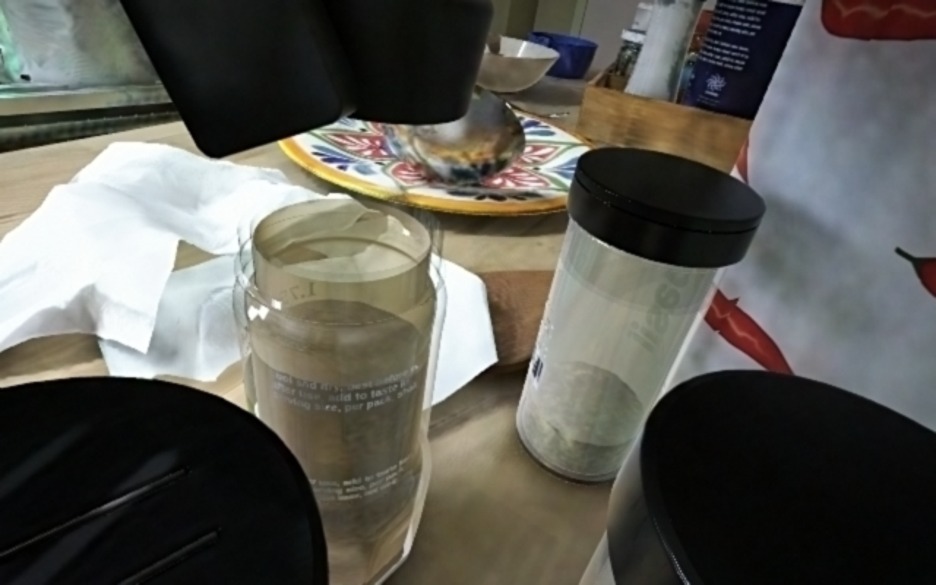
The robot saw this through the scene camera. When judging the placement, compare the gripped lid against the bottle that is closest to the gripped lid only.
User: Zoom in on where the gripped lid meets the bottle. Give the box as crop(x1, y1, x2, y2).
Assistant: crop(170, 0, 670, 500)
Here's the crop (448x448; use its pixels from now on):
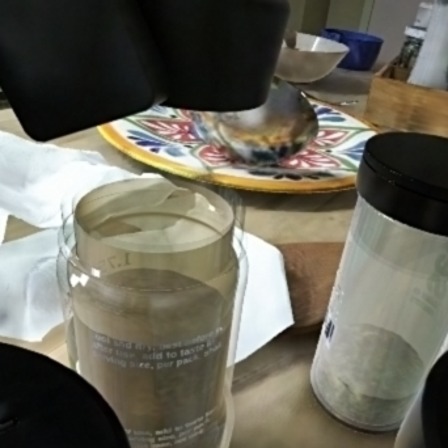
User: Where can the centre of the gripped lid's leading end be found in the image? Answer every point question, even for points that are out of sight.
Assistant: (158, 70)
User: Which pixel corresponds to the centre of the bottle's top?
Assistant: (157, 201)
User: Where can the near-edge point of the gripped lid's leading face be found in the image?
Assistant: (158, 107)
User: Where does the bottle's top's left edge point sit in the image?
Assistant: (60, 198)
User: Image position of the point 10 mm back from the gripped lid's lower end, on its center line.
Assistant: (165, 10)
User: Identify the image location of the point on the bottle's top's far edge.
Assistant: (157, 165)
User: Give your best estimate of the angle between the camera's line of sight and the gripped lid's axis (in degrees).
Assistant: 76°
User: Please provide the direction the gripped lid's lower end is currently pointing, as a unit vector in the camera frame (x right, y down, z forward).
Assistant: [-0.24, 0.81, 0.54]
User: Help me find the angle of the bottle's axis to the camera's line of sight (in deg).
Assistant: 62°
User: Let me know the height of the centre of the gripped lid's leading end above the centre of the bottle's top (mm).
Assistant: 25.7 mm
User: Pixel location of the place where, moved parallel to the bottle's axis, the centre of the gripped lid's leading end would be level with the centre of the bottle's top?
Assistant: (157, 197)
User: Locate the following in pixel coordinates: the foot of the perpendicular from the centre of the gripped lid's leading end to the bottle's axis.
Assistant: (158, 73)
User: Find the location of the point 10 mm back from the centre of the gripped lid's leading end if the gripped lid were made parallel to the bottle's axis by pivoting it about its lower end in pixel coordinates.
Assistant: (159, 9)
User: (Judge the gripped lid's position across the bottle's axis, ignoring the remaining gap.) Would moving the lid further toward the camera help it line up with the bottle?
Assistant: Yes
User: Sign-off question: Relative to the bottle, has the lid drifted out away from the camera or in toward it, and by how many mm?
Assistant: Out away from the camera, 1.9 mm
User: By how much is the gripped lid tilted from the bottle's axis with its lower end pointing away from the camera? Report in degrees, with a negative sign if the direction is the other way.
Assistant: 1
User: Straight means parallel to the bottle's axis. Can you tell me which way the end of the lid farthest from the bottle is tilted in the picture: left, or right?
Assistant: Right
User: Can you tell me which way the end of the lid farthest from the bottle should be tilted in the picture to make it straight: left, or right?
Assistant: Left
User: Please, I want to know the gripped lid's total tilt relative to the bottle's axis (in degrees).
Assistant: 6°
